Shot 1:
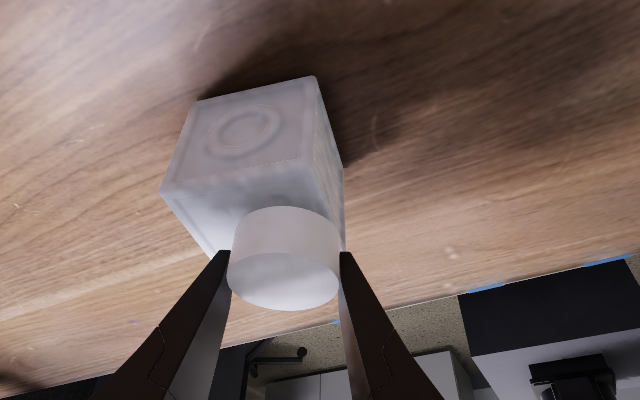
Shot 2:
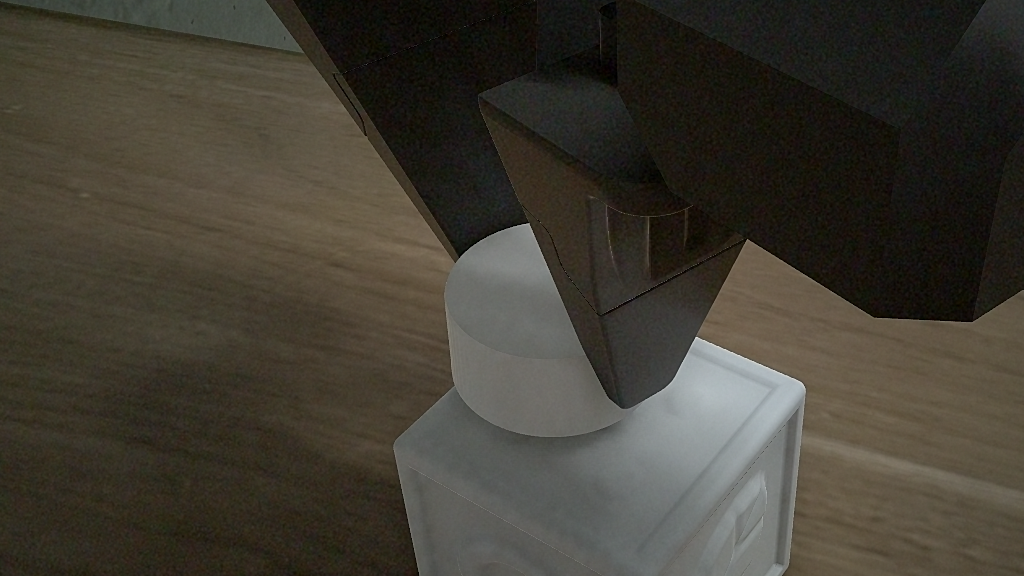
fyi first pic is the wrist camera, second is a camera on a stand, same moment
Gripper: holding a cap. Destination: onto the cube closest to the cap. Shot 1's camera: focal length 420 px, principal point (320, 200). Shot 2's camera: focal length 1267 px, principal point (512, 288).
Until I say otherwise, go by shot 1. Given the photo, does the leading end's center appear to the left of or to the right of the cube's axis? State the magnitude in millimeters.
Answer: 10.2 mm right
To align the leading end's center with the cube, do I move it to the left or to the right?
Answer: Left
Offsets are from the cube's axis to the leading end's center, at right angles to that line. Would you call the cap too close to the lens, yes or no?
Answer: Yes
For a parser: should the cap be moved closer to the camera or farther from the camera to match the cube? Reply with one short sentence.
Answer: It should be moved farther from the camera.
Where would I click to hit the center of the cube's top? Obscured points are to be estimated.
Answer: (259, 229)
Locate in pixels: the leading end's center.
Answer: (287, 239)
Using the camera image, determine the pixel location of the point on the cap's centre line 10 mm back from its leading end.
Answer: (285, 264)
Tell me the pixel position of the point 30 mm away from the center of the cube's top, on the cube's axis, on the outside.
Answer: (248, 304)
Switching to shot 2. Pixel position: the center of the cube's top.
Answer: (600, 412)
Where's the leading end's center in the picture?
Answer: (555, 361)
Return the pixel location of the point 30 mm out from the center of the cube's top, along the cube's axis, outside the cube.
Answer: (593, 280)
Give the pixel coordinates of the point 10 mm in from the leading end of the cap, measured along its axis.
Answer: (553, 319)
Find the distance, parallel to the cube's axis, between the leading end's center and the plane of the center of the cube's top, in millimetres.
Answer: 5.5 mm
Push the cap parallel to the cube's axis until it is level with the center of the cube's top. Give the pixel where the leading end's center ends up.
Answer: (556, 384)
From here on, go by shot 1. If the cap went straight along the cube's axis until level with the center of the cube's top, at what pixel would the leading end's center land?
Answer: (288, 227)
